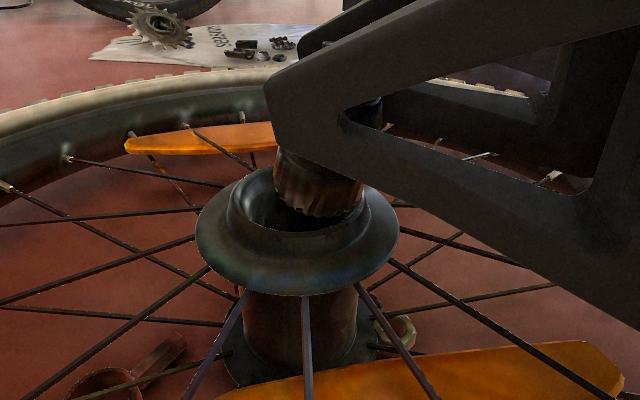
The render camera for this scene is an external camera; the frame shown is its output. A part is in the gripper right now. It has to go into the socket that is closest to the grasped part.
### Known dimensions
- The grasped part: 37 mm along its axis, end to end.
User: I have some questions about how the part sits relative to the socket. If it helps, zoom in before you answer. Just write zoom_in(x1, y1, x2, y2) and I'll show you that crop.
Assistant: zoom_in(150, 70, 440, 360)
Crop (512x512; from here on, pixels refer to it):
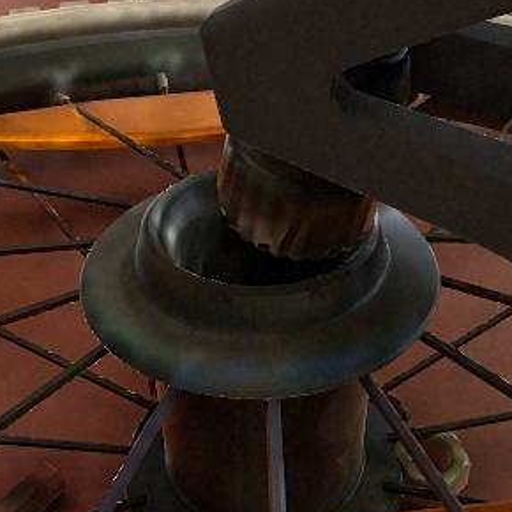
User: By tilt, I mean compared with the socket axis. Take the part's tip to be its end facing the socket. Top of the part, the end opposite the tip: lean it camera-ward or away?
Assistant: Away
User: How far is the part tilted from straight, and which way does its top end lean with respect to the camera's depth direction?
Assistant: 10 degrees, top end toward the camera
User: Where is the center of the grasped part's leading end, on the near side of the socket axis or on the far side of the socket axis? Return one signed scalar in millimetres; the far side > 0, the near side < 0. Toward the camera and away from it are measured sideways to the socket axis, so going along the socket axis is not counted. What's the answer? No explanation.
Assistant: -4.7
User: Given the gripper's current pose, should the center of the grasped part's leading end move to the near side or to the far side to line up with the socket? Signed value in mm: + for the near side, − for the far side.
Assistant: -4.7
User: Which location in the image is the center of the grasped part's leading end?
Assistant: [292, 210]
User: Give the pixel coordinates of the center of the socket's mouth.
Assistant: [261, 216]
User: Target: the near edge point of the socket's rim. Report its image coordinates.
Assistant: [259, 283]
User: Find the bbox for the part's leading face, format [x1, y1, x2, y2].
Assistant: [217, 162, 365, 266]
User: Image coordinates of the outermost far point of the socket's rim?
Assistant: [263, 164]
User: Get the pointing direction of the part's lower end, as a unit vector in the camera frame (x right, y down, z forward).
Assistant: [-0.20, 0.71, 0.68]
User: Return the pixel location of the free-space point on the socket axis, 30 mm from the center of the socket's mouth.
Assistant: [259, 31]
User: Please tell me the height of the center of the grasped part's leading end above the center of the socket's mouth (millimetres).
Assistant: 4.1 mm
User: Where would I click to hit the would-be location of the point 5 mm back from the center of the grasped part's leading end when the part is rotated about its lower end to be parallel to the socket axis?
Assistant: [293, 182]
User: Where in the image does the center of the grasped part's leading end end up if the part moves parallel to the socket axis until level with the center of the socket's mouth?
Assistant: [292, 233]
